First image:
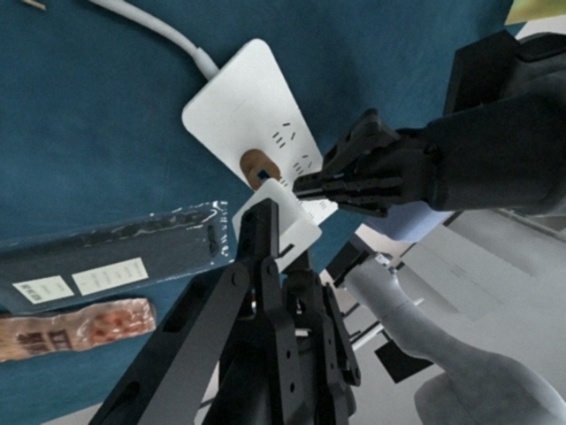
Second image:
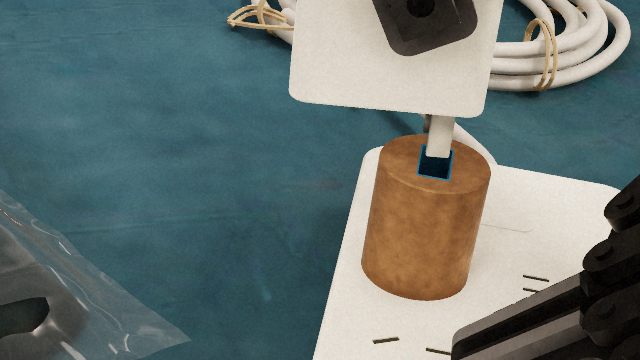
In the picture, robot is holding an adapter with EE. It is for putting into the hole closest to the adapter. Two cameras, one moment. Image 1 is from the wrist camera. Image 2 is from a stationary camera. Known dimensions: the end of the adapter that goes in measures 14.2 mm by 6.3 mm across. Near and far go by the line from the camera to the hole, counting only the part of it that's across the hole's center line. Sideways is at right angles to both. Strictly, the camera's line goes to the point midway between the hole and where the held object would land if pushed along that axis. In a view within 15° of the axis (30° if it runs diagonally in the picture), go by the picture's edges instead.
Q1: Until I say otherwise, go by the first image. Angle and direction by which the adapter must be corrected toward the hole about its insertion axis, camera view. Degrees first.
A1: 8° clockwise

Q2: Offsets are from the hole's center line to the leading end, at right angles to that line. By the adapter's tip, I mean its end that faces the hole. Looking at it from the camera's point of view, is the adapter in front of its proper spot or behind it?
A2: behind

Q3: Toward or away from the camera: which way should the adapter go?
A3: Toward the camera

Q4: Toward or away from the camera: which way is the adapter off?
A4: Away from the camera

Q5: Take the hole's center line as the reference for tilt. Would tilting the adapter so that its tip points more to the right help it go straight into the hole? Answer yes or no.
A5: no
